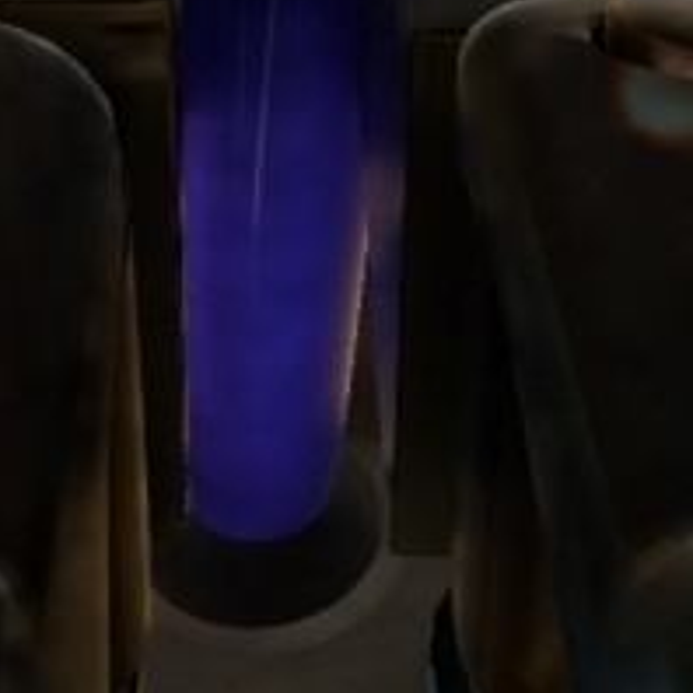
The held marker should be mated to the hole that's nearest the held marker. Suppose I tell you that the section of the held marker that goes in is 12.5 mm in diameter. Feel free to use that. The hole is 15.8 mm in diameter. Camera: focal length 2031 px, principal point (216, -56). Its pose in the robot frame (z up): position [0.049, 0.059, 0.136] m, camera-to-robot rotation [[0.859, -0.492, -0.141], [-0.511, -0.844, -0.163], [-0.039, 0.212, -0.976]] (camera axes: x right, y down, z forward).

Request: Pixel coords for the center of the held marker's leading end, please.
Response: (254, 477)
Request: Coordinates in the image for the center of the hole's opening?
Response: (255, 520)
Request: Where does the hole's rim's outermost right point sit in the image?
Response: (382, 509)
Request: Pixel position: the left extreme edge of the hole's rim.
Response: (128, 530)
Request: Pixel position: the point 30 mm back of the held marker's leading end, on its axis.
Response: (262, 104)
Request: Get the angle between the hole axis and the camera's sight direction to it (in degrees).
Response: 39°
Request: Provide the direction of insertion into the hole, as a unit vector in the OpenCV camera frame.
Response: [0.07, 0.81, 0.58]
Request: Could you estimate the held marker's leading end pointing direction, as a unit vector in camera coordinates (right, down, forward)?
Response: [0.00, 0.81, 0.58]
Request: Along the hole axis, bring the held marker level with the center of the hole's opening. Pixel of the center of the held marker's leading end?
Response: (257, 511)
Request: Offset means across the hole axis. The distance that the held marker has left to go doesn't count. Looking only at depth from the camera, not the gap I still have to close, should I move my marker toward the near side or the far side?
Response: Toward the near side.
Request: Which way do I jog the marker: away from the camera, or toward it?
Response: toward
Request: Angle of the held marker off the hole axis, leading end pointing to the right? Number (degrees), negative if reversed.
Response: -4
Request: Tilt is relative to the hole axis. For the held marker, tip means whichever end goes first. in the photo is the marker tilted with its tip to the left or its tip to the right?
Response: left
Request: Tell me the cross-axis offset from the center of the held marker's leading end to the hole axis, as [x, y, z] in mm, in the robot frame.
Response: [-0.2, -0.2, 0.6]
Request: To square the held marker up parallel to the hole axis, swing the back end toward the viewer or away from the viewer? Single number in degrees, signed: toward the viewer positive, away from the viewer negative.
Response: 0
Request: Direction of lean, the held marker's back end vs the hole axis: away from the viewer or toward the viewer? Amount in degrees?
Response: 0°
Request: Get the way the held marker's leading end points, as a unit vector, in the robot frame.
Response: [-0.49, -0.78, -0.40]
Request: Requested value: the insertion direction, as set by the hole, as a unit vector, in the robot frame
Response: [-0.43, -0.81, -0.39]
